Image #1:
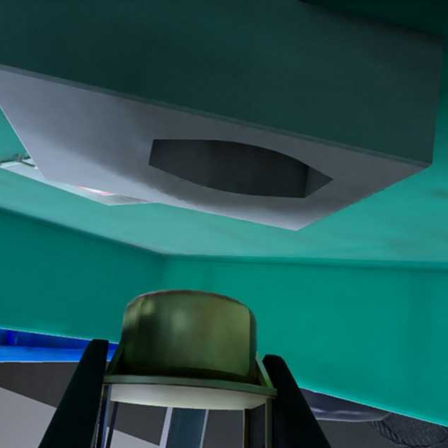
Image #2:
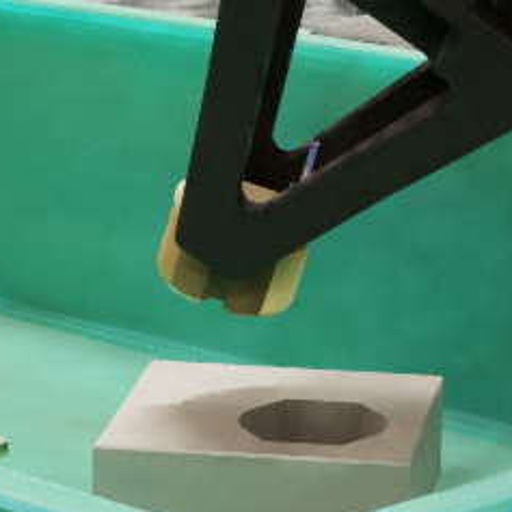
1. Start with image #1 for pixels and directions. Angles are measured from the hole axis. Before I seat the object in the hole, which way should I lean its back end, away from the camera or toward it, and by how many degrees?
Away from the camera, by 15.7 degrees.
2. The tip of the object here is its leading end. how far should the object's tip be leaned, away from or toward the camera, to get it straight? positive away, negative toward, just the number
-15.7°
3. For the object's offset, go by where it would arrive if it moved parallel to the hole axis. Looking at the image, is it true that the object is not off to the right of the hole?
Yes
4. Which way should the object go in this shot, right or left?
It should go right.
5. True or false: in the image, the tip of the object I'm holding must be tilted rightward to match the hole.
True
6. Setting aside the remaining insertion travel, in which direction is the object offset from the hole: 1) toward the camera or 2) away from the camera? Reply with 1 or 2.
2
